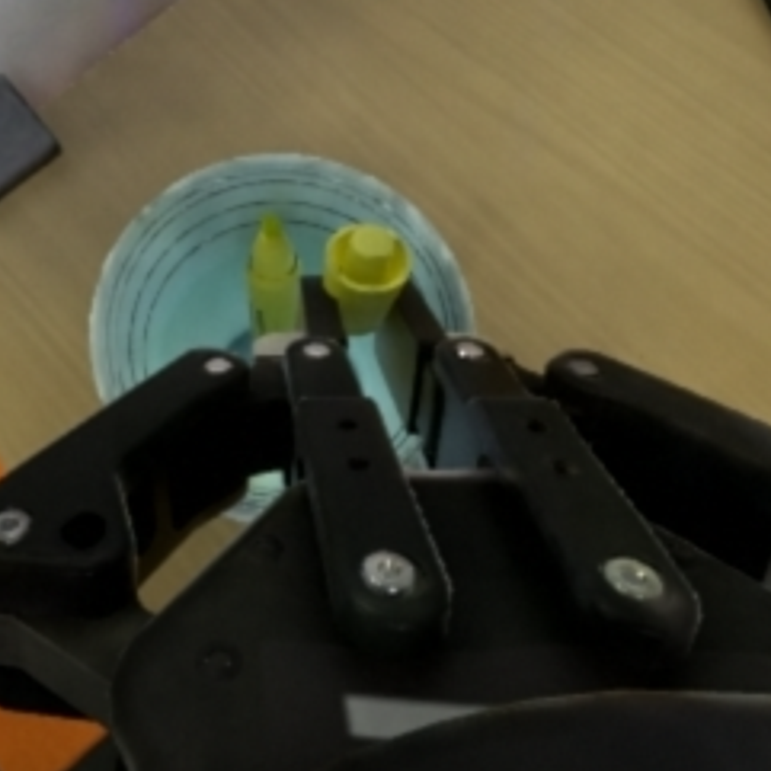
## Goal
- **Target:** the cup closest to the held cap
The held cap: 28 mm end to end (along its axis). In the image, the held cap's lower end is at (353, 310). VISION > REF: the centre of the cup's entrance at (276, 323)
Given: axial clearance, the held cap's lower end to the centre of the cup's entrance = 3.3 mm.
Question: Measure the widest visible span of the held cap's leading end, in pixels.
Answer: 62 px
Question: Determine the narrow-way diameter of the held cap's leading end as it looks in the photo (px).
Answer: 50 px
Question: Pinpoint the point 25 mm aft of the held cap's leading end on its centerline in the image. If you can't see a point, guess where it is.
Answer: (370, 249)
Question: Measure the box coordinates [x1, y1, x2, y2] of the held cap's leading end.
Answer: [323, 285, 384, 336]
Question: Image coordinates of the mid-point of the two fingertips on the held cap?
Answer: (351, 309)
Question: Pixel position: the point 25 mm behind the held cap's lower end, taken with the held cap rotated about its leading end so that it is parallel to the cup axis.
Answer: (363, 277)
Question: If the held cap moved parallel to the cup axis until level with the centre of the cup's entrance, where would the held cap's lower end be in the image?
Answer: (352, 314)
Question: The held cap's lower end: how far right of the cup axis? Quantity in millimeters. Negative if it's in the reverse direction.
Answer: 18.5
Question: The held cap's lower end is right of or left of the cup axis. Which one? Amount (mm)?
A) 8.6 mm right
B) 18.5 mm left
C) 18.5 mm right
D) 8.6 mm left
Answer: C
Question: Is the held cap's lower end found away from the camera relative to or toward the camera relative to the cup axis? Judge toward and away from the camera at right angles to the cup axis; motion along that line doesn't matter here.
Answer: away
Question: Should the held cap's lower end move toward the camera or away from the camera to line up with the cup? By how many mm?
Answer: toward, 4.7 mm
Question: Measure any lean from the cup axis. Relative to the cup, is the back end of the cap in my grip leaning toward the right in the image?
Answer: Yes
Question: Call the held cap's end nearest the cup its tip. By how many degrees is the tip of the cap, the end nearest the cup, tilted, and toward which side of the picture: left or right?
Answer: 3° to the left
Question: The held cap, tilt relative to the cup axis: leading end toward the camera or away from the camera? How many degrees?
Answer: toward, 16°
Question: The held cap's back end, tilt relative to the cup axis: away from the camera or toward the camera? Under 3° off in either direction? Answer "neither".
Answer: away
